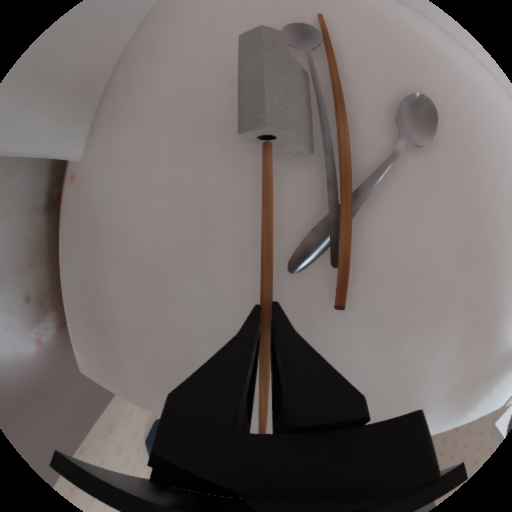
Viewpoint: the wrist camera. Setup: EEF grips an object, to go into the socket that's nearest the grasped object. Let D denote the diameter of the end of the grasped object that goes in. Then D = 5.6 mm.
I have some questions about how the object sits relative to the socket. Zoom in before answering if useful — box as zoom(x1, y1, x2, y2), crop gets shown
zoom(230, 110, 330, 210)
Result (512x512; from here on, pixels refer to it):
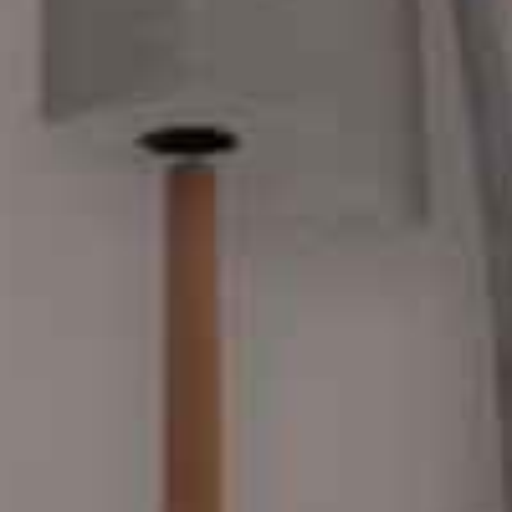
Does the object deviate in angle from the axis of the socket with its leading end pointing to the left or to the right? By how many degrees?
1° right
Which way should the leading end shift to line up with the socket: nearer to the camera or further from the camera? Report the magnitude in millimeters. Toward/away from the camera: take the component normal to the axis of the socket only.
2 mm nearer
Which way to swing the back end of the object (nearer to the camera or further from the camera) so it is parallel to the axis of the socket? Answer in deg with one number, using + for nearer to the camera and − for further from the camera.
2
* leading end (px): [191, 164]
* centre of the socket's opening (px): [188, 142]
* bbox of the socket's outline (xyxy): [142, 128, 234, 154]
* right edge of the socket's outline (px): [235, 141]
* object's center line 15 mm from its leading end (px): [191, 322]
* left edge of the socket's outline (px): [141, 142]
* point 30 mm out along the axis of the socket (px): [193, 466]
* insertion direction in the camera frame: [-0.01, -0.97, -0.25]
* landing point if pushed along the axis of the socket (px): [190, 147]
